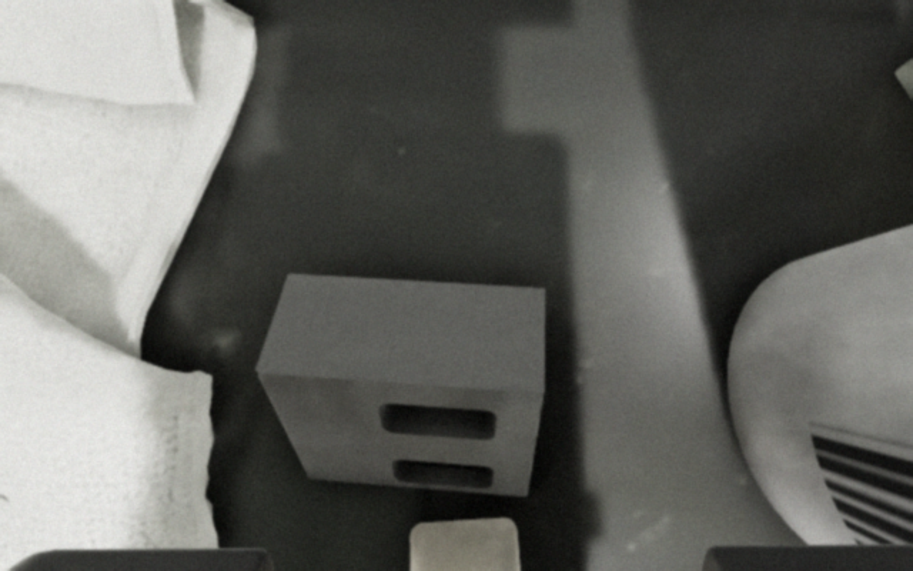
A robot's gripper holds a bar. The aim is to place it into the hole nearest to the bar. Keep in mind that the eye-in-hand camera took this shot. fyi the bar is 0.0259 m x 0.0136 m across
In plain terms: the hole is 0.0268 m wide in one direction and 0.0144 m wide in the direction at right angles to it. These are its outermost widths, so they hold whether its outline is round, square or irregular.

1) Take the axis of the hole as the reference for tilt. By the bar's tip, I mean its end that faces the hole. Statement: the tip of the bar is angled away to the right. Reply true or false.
false
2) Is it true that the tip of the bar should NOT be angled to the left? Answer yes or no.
yes
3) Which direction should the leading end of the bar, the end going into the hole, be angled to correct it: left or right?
right
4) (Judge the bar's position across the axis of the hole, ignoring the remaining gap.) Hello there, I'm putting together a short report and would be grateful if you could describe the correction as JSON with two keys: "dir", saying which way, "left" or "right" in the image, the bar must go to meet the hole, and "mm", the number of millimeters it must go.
{"dir": "left", "mm": 6.6}
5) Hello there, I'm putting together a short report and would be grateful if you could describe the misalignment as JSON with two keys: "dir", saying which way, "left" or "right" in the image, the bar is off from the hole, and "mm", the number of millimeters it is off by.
{"dir": "right", "mm": 6.6}
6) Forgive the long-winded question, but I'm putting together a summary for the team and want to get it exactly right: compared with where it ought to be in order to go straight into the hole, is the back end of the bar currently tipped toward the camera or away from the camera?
Away
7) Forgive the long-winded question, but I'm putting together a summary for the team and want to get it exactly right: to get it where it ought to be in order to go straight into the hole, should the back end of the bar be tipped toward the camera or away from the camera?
Toward
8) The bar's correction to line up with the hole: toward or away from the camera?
Away
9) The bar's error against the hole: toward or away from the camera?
Toward
